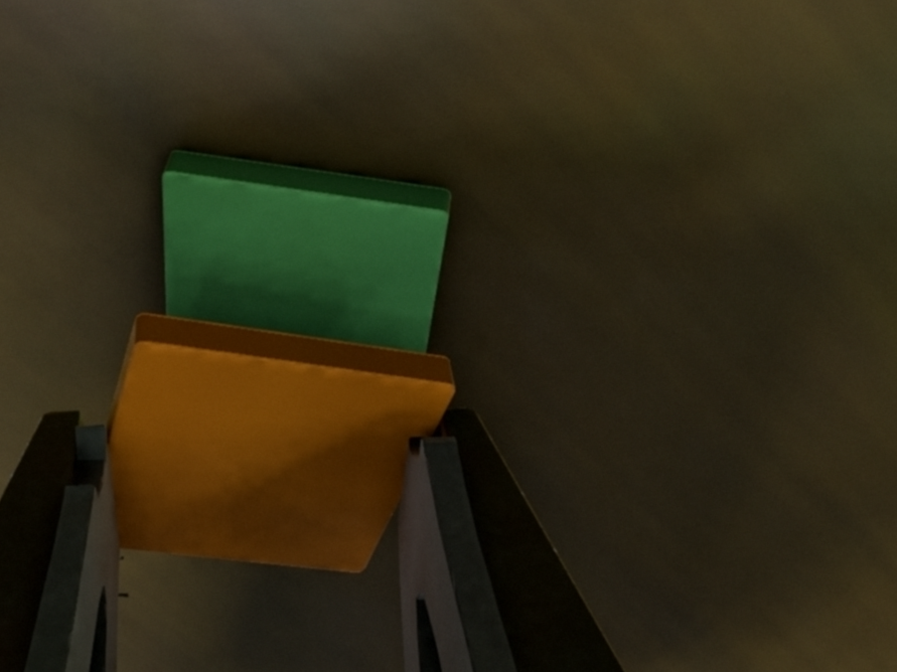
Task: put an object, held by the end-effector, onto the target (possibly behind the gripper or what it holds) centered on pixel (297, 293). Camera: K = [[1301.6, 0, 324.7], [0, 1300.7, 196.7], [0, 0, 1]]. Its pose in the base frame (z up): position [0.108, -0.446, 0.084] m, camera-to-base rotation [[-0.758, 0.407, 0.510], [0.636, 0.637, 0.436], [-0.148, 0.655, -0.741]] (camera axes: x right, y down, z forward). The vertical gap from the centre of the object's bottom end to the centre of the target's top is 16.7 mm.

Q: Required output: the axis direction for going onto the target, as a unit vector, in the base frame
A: [0.00, 0.00, -1.00]
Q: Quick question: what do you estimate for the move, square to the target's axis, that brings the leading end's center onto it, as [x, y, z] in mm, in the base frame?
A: [-0.2, 0.4, 0.0]
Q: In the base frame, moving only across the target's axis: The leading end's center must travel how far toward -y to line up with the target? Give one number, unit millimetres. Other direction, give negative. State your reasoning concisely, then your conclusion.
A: Move to the right ≈ 0.4 mm, along [-0.64, 0.77, 0.00]
Move away from the viewer ≈ 0.1 mm, along [0.77, 0.64, 0.00]
y: 0.4 × 0.77 + 0.1 × 0.64 = 0.4 mm
Answer: -0.4
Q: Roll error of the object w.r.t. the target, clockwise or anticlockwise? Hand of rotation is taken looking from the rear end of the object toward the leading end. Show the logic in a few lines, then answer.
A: Across its leading end, its midline runs from (107, 418) to (402, 455)
Matched to the target, that would run from (105, 440) to (409, 434)
So it's rolled about 13° clockwise
Answer: Clockwise
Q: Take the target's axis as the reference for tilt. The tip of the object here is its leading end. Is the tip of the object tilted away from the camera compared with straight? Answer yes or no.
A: yes
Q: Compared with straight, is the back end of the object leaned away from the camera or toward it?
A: Toward the camera
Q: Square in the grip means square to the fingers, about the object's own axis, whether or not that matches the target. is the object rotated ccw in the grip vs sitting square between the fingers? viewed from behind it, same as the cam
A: no
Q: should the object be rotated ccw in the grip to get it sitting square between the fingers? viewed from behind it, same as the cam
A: yes
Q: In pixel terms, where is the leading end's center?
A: (258, 437)
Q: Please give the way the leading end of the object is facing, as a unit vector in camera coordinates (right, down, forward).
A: [-0.08, -0.64, 0.76]
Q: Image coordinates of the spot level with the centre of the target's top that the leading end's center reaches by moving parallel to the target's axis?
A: (293, 292)
